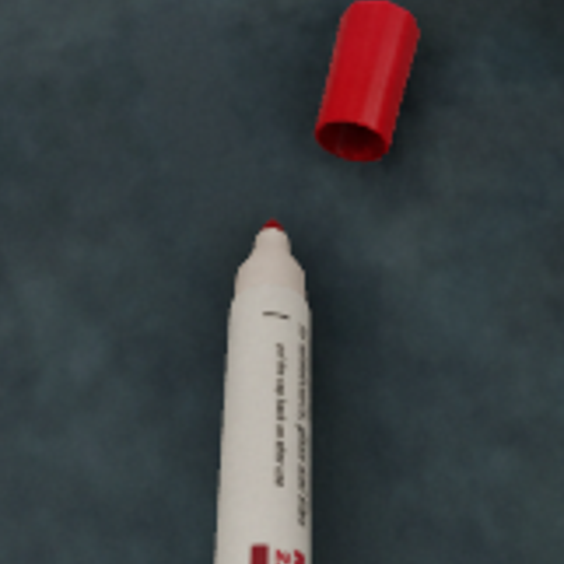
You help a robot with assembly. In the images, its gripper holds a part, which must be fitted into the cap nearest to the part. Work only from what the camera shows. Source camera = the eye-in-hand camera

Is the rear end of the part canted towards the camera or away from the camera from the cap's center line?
Towards

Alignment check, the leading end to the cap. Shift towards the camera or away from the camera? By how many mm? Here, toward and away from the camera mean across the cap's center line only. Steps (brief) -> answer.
Leading end at (272, 221), cap at (351, 141)
Gap along the axis ≈ 19.0 mm
Pushed straight in, it lands at (293, 144)
Its miss has a component of 16.9 px away from the camera
Scale that way ≈ 2.59 px/mm
Offset = 16.9 / 2.59 = 6.5 mm
=> Towards, 6.5 mm

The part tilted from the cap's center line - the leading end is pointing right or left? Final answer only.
Left
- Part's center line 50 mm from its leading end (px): (266, 411)
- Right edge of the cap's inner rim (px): (383, 150)
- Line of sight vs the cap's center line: 57°
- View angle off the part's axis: 40°
